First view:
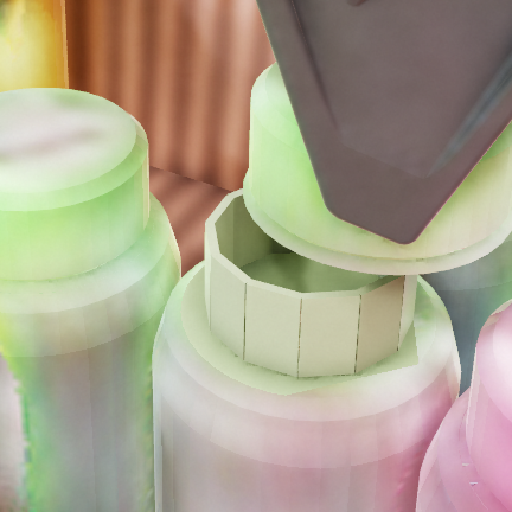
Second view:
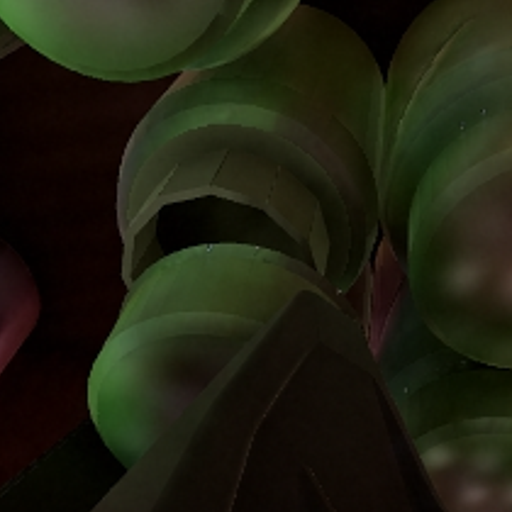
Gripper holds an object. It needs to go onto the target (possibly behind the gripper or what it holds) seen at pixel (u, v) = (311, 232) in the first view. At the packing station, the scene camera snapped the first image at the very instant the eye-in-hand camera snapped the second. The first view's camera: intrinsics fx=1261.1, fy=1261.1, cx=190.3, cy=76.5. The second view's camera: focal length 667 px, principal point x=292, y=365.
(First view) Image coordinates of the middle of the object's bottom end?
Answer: x=377, y=193

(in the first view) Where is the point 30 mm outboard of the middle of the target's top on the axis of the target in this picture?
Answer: x=320, y=53

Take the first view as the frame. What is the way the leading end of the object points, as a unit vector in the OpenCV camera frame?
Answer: [0.00, 0.88, 0.47]

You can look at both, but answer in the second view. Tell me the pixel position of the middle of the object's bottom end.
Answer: x=242, y=355

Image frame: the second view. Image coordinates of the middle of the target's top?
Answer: x=219, y=281

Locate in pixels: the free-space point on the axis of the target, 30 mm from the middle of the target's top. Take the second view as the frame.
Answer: x=167, y=412

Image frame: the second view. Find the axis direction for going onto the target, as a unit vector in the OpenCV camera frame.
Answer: [0.13, -0.63, 0.77]

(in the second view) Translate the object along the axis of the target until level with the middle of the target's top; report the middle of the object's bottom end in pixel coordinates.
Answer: x=251, y=325

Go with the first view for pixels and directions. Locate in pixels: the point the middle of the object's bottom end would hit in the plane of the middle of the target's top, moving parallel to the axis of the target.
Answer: x=374, y=239

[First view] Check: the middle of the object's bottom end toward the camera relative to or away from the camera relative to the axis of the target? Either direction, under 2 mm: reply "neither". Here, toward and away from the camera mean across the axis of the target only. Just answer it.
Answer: neither

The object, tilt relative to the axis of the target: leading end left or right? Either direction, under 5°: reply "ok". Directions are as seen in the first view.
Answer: ok

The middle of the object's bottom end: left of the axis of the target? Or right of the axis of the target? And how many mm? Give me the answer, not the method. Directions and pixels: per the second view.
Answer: Right, 7.0 mm

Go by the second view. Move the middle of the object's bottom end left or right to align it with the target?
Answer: Left
